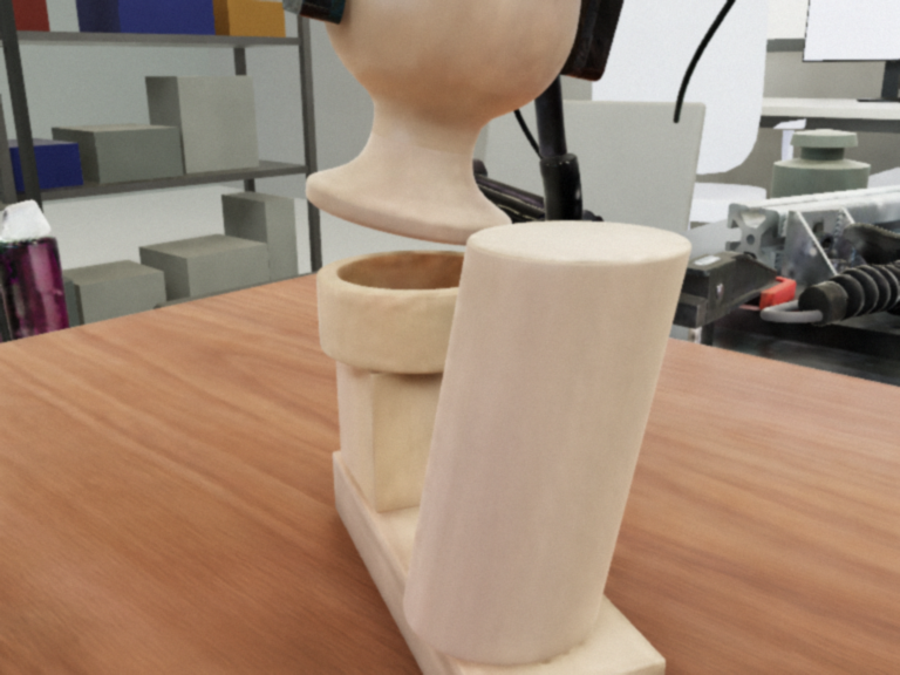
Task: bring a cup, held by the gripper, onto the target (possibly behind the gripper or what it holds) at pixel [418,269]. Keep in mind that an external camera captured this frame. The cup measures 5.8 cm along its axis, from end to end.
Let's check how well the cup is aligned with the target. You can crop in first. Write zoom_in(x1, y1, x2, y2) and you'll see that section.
zoom_in(100, 0, 620, 520)
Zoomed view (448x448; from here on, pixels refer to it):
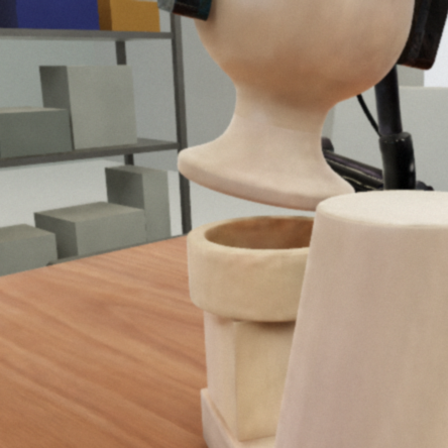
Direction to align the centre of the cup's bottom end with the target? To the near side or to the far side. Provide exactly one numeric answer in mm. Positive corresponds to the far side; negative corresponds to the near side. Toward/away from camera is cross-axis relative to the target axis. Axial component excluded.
-3.7
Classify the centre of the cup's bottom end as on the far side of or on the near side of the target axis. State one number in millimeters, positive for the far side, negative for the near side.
3.7
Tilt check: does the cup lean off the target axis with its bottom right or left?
left
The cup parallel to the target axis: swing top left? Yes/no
yes
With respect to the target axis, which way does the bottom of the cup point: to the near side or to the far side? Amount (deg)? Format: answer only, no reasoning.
far side, 1°
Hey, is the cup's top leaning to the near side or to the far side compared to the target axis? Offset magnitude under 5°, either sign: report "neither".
neither
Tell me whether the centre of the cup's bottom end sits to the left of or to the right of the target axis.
left
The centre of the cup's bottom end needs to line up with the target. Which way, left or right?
right
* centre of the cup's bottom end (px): (264, 187)
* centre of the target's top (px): (274, 232)
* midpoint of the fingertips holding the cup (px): (292, 50)
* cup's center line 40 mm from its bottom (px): (301, 9)
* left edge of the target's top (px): (186, 233)
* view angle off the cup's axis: 80°
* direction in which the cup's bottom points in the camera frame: [-0.22, 0.93, 0.30]
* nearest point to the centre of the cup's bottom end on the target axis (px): (273, 189)
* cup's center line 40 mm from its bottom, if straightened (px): (260, 4)
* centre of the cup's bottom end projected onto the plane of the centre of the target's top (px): (265, 228)
